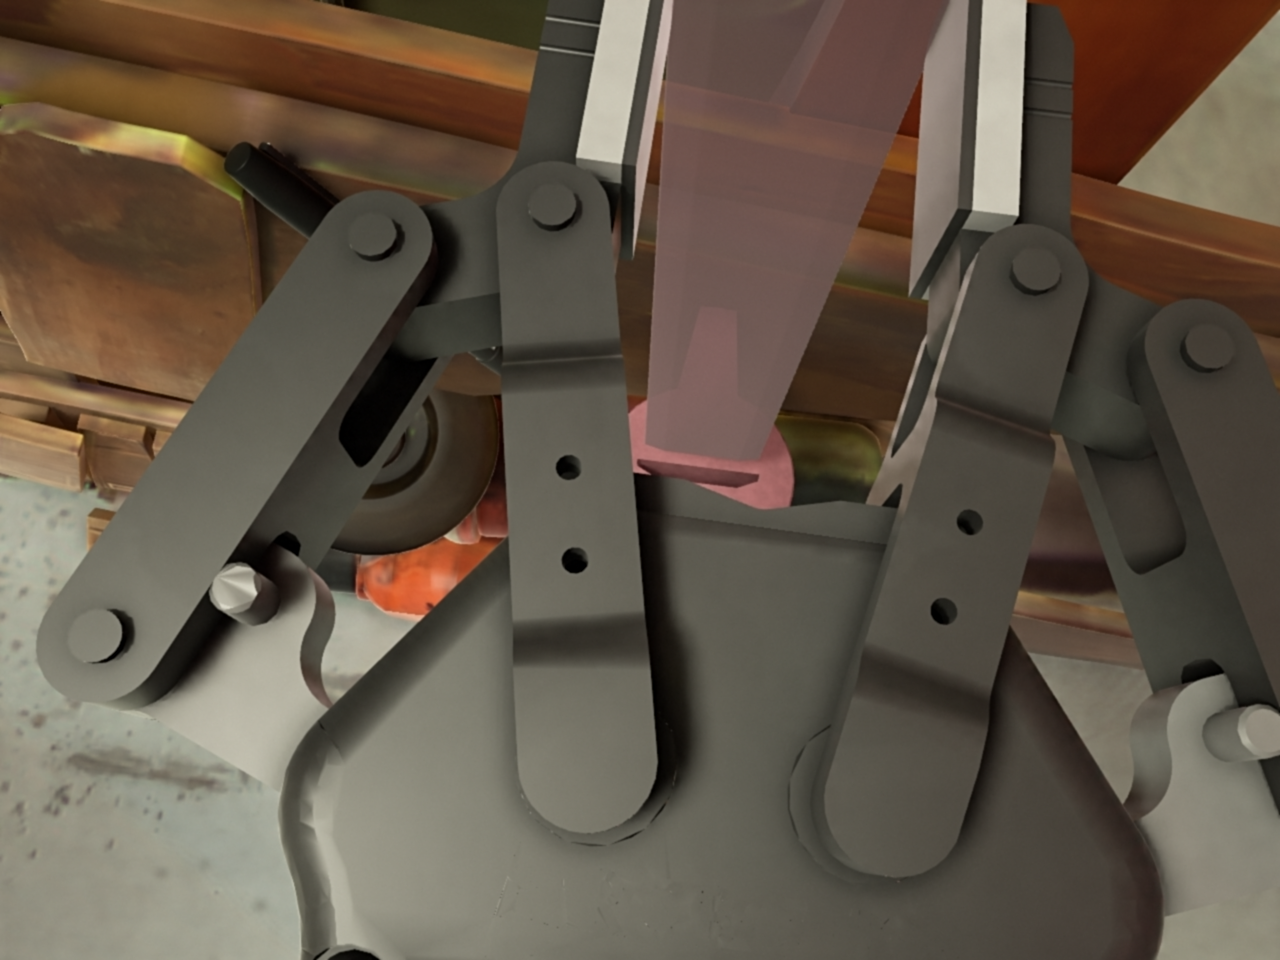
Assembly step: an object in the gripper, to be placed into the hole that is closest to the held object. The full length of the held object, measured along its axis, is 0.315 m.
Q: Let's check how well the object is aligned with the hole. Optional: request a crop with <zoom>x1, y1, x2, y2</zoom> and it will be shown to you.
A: <zoom>420, 190, 830, 600</zoom>
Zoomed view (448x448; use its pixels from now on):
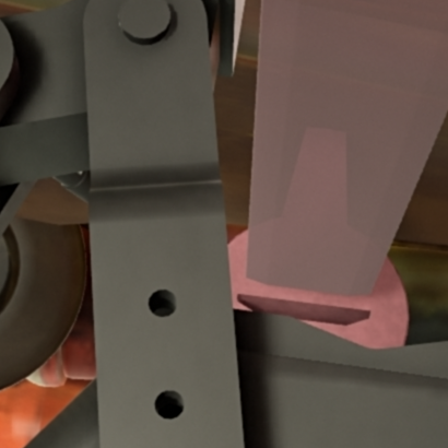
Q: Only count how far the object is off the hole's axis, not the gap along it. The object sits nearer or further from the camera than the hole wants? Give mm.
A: Further, 3.4 mm.
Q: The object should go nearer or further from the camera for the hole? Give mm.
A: Nearer, 3.4 mm.
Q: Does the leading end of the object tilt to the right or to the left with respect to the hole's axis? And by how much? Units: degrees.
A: 1 deg left
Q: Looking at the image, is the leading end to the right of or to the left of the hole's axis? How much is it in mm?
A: 0.2 mm right
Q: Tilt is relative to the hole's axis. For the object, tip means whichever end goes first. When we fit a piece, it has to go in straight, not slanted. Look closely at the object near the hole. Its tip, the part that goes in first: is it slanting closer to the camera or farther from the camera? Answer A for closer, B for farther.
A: B
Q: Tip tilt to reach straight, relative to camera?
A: 5° toward the camera.
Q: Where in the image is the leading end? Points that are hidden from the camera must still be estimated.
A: (307, 286)
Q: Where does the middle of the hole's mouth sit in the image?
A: (303, 311)
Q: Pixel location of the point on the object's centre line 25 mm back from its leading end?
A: (313, 261)
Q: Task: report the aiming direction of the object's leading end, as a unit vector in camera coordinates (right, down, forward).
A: [-0.01, 0.24, 0.97]
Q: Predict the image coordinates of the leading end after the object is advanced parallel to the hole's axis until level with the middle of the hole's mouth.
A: (305, 300)
